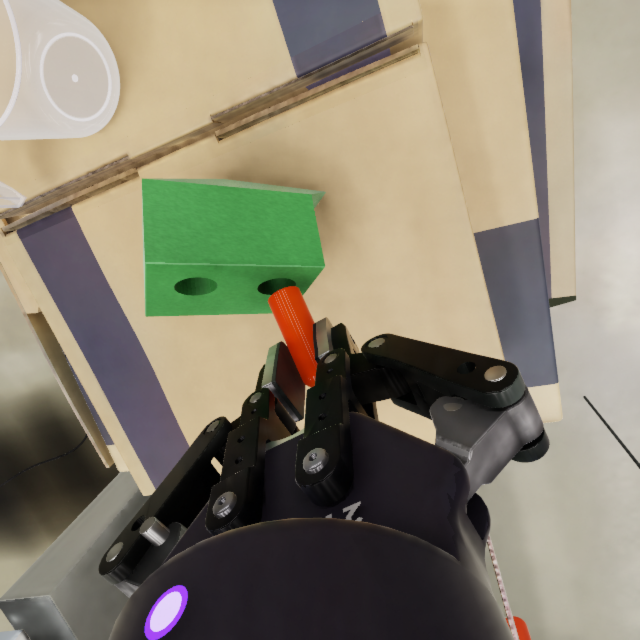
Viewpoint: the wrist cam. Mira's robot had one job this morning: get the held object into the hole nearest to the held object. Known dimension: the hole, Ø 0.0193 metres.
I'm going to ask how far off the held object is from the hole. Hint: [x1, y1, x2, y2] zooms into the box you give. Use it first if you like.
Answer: [210, 240, 360, 390]
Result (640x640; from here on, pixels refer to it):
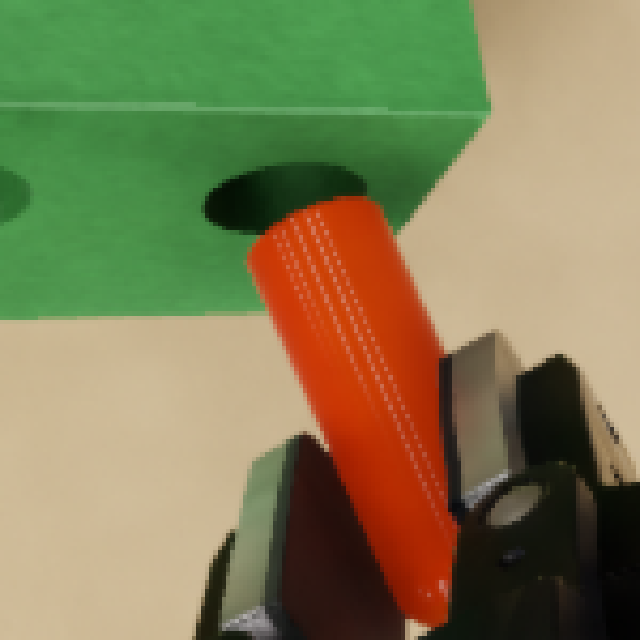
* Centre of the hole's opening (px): (285, 200)
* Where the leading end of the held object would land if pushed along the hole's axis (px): (305, 186)

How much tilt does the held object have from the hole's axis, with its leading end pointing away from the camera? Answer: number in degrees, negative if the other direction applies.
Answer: 1

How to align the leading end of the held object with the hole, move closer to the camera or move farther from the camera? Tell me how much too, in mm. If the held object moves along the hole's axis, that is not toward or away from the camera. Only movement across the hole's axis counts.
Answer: 3.0 mm farther

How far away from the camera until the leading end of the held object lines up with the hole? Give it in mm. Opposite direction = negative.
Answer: 3.0
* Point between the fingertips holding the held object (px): (418, 456)
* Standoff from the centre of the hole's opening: 6.1 mm
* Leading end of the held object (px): (313, 234)
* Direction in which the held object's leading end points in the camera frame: [-0.40, -0.86, 0.31]
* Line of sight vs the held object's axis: 67°

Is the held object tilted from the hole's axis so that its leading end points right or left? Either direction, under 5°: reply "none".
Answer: Left

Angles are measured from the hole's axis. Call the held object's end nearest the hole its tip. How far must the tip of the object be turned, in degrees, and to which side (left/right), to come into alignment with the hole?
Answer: 14 degrees, right
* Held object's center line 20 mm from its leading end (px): (381, 387)
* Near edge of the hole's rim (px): (279, 164)
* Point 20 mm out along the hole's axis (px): (309, 360)
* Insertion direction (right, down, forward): [-0.17, -0.93, 0.32]
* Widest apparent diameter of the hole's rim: 166 px
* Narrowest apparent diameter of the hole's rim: 68 px
